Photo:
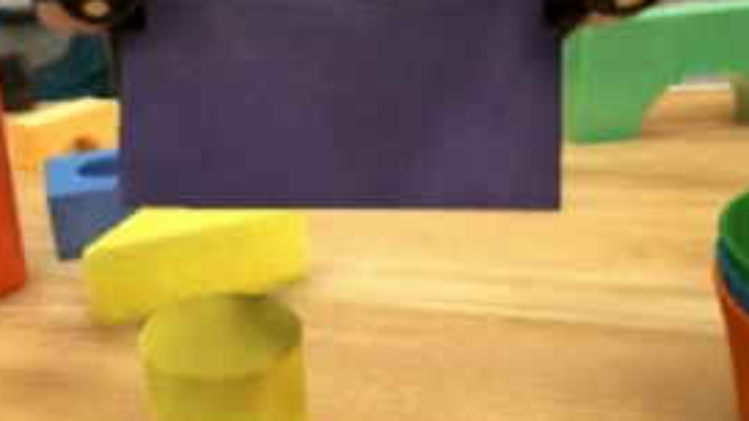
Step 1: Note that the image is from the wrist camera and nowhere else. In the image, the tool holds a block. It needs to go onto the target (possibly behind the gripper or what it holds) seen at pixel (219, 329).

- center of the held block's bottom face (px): [302, 208]
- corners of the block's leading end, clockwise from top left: [117, 210], [138, 205], [417, 206], [568, 213]
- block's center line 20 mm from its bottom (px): [302, 117]
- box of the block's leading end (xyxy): [117, 205, 568, 213]
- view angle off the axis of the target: 60°
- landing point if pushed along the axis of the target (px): [309, 320]
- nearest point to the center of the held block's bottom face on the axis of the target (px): [207, 218]
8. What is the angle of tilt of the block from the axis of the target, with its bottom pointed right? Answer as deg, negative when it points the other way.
-5
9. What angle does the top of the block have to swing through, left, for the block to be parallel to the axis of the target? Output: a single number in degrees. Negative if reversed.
+5
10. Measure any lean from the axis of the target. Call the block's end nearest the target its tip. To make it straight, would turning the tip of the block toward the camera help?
No
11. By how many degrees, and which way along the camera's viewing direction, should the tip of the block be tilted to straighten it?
21° away from the camera
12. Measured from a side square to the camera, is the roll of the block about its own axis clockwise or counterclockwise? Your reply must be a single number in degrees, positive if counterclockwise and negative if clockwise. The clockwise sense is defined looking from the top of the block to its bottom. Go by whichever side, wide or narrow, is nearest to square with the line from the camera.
+10
